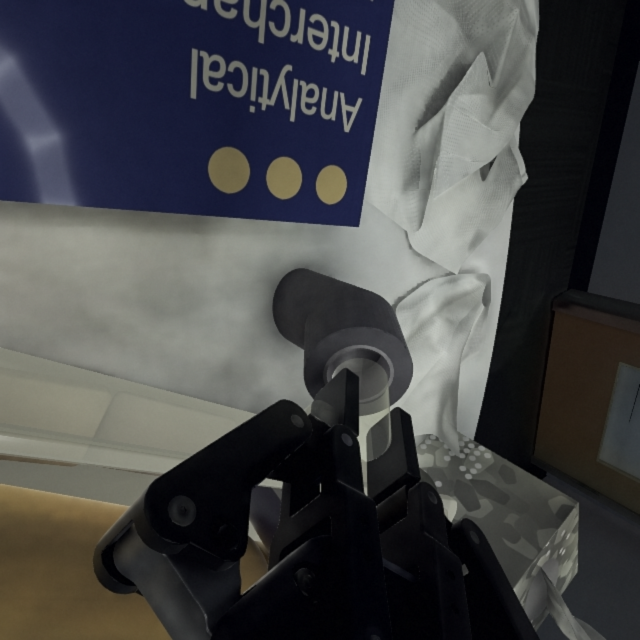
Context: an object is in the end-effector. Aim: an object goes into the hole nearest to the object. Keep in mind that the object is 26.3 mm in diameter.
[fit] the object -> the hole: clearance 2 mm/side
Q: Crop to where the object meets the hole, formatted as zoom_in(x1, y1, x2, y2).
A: zoom_in(280, 330, 420, 470)
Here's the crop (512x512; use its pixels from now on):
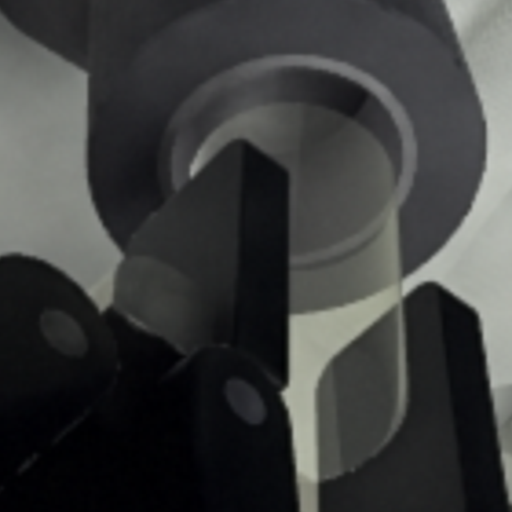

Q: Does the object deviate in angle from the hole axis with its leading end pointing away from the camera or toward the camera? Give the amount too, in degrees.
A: Away, 1.9 degrees

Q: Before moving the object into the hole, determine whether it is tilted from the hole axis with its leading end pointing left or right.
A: Right

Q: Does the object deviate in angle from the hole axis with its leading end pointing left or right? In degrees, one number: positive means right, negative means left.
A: 5.8
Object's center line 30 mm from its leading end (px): (290, 350)
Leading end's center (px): (292, 189)
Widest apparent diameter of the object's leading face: 206 px
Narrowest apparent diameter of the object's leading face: 167 px
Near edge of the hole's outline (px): (271, 67)
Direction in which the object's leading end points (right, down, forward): [0.09, -0.47, 0.88]
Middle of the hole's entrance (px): (287, 164)
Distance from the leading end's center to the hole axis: 0 mm
